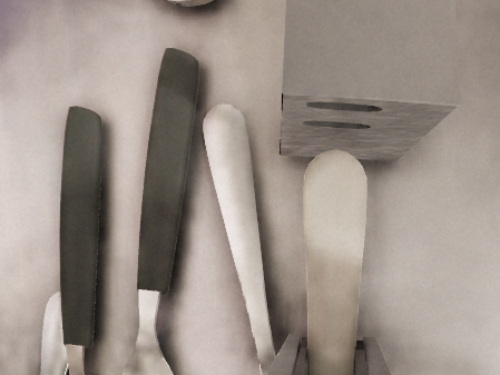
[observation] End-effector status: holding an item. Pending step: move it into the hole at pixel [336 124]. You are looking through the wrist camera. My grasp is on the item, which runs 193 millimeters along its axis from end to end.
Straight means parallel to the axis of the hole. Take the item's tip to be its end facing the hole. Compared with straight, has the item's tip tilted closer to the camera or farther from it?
Closer to the camera.
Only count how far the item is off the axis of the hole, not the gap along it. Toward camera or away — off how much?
6.9 mm away from the camera.
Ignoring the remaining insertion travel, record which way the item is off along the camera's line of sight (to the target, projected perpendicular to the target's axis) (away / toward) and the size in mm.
Away, 6.9 mm
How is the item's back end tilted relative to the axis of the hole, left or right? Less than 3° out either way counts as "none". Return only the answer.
none
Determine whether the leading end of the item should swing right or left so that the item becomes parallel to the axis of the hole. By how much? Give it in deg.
0.8° right
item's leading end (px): (336, 150)
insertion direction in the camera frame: [0.04, -1.00, 0.09]
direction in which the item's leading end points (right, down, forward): [0.02, -1.00, 0.03]
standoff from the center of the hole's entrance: 6.1 mm
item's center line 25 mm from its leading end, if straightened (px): (333, 232)
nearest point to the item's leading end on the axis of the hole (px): (335, 145)
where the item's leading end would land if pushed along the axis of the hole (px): (336, 130)
